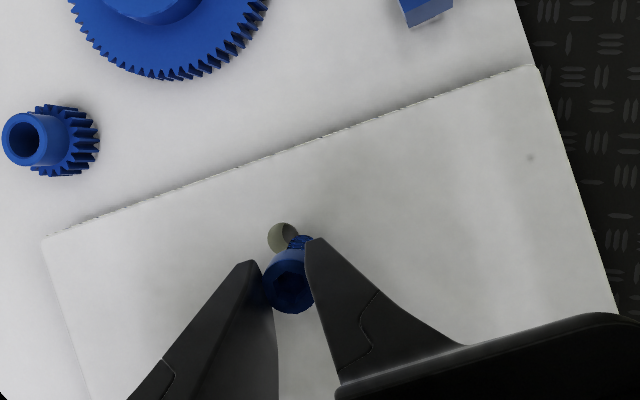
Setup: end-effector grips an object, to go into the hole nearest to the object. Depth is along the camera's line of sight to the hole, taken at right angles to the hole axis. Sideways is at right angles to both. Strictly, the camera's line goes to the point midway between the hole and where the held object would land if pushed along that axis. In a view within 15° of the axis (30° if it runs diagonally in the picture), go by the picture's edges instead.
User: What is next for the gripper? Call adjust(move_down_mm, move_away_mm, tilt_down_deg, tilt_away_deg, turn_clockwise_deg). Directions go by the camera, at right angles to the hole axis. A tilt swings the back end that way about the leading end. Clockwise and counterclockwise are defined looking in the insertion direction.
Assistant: adjust(-5.1, 4.2, -11, 3, 0)

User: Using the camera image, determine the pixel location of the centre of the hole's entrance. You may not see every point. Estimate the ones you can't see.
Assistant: (283, 239)

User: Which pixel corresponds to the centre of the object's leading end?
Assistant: (303, 249)

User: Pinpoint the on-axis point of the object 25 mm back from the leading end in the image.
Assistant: (291, 282)

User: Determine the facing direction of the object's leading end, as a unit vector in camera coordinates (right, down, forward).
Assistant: [0.07, -0.21, 0.97]

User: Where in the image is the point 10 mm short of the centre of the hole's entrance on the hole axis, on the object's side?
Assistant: (272, 244)

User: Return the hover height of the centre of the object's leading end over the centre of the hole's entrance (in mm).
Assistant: 2 mm

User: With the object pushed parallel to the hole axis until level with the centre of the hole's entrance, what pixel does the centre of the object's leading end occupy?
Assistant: (305, 247)

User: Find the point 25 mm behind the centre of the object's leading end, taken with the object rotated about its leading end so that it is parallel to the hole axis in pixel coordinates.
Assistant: (275, 267)
